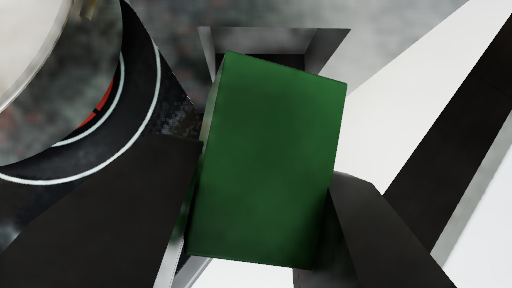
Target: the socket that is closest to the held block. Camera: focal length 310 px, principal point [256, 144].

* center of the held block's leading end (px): [264, 89]
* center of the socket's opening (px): [266, 68]
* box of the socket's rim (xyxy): [196, 26, 351, 91]
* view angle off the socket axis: 69.6 degrees
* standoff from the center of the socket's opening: 5 mm
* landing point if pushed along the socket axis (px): [264, 68]

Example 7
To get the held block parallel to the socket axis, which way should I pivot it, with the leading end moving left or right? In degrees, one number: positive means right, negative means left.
-11.5

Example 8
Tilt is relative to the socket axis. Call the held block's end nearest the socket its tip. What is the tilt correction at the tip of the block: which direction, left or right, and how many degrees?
Left, 11.5°

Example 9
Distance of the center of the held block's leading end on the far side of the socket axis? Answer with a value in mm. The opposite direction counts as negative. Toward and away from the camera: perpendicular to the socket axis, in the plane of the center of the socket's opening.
0

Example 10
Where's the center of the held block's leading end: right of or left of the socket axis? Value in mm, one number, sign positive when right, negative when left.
0

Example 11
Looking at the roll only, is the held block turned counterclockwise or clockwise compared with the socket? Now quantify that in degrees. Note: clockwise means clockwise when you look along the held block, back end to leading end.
11.0 degrees clockwise

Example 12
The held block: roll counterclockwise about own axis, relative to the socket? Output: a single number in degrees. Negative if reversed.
-11.0

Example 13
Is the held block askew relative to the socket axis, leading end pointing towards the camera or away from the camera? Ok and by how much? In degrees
0.3 degrees towards

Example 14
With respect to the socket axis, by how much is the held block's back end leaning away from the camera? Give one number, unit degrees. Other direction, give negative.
+0.3

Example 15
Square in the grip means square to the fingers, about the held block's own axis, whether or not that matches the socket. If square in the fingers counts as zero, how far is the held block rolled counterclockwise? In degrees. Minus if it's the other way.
-7.0
